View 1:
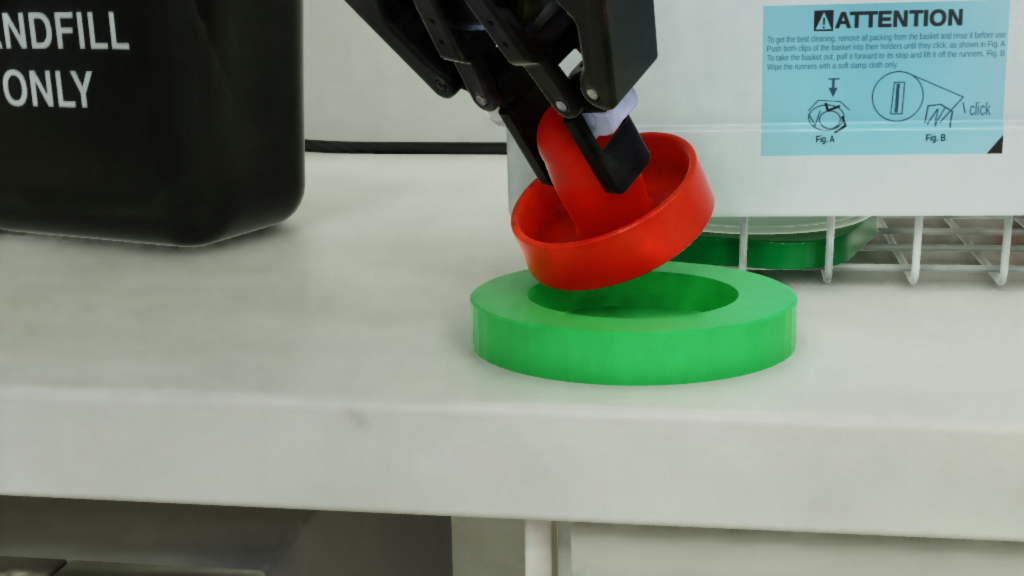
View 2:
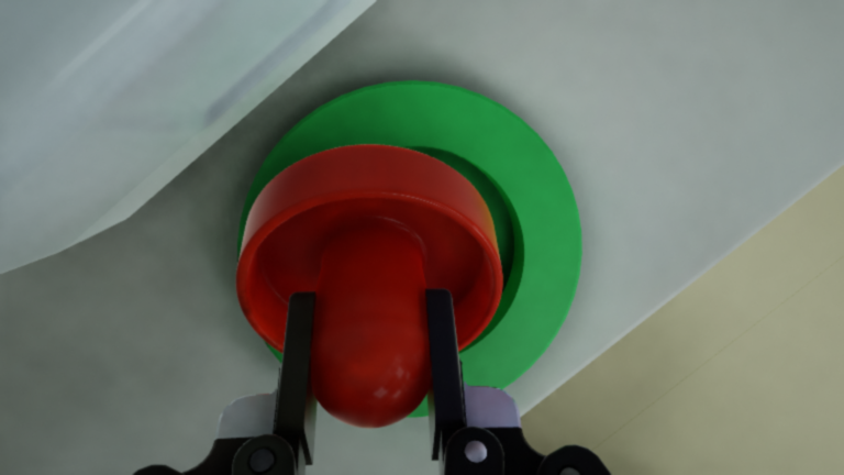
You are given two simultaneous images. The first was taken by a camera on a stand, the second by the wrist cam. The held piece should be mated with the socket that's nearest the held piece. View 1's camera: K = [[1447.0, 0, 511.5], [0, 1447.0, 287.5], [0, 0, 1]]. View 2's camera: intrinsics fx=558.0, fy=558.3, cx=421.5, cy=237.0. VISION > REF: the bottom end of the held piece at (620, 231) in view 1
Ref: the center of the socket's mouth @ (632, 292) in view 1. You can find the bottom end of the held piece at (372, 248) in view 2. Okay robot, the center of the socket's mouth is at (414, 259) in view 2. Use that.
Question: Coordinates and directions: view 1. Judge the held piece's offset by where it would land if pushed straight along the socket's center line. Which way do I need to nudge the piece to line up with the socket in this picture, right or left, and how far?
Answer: Right, 4.3 mm
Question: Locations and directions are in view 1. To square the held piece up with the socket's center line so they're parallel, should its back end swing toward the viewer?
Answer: No
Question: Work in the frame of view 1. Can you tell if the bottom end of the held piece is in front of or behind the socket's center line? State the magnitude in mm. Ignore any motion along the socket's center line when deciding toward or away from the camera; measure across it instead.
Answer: Behind, 16.2 mm
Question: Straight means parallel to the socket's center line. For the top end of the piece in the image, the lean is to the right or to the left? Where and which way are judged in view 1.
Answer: left
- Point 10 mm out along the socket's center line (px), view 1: (632, 266)
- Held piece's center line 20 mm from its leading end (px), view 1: (601, 188)
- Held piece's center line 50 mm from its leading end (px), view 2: (371, 388)
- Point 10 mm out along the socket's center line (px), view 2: (416, 266)
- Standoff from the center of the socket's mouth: 19.9 mm
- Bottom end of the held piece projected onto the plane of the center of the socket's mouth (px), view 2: (372, 235)
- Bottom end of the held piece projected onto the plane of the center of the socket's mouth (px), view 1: (620, 283)
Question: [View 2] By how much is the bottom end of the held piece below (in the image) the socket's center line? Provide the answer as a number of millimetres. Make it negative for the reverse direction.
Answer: -8.7
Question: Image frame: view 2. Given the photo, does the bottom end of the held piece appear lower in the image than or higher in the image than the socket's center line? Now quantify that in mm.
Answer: Higher, 8.7 mm
